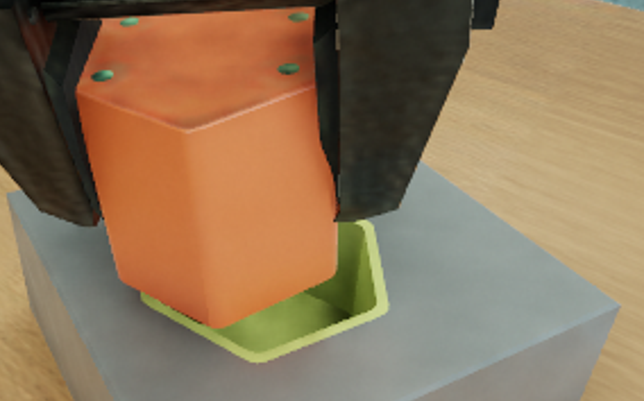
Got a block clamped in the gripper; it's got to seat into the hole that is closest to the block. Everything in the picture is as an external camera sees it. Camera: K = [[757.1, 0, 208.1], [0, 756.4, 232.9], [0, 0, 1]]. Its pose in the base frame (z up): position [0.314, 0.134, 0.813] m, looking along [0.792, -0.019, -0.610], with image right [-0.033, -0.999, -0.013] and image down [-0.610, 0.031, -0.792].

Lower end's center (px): (225, 237)
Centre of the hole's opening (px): (261, 261)
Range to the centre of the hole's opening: 14.1 cm
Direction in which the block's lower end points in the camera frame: [0.10, 0.74, 0.66]
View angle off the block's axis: 48 degrees
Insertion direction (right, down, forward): [0.01, 0.79, 0.61]
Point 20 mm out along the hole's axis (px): (264, 170)
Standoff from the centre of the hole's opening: 4.1 mm
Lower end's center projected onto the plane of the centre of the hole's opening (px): (225, 254)
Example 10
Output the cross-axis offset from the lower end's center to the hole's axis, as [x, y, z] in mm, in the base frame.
[-2.3, -6.4, 0.0]
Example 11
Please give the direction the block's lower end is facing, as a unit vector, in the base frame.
[0.07, -0.09, -0.99]
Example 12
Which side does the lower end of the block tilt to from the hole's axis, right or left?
Right
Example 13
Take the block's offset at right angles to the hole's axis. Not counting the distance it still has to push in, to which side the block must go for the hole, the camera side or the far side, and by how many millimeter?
To the camera side, 1.8 mm.
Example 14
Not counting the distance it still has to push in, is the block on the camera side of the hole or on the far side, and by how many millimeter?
On the far side, 1.8 mm.
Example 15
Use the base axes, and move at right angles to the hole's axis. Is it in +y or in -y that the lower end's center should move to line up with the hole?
-y
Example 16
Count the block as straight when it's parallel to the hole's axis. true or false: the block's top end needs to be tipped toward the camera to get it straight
false
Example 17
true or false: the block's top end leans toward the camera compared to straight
true
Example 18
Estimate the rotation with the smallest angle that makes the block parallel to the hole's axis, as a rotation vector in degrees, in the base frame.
[5, 4, 0]
